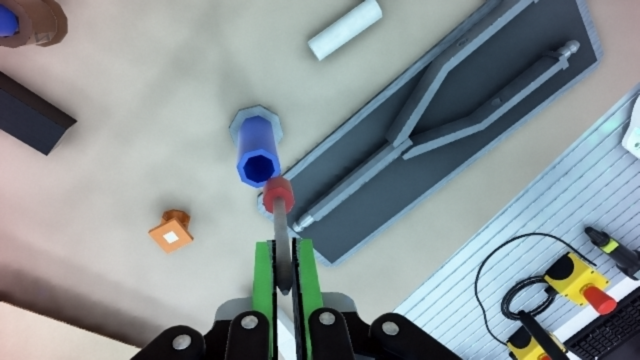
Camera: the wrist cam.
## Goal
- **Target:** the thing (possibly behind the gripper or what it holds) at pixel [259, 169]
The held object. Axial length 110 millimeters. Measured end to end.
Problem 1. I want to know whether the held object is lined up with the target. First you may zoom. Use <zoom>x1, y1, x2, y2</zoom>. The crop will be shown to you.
<zoom>170, 120, 330, 280</zoom>
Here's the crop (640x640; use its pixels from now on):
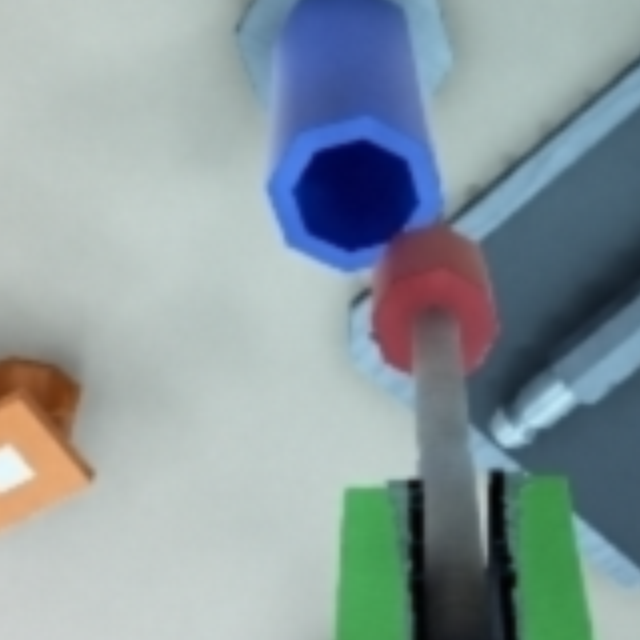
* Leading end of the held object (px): (431, 277)
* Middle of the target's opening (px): (356, 196)
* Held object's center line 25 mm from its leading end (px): (435, 337)
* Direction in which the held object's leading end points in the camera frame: [-0.13, -0.33, 0.93]
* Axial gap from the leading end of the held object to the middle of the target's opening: 31.9 mm
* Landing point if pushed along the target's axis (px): (418, 193)
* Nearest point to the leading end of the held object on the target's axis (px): (362, 281)
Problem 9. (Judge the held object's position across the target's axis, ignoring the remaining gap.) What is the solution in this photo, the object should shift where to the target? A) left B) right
A
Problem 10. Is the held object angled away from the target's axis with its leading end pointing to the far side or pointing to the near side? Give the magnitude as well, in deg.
8.3° to the far side
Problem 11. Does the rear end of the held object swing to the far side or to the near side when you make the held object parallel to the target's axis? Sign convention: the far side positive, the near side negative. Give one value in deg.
8.3
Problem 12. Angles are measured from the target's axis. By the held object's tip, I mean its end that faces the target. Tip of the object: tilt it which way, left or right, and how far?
1.9° to the left
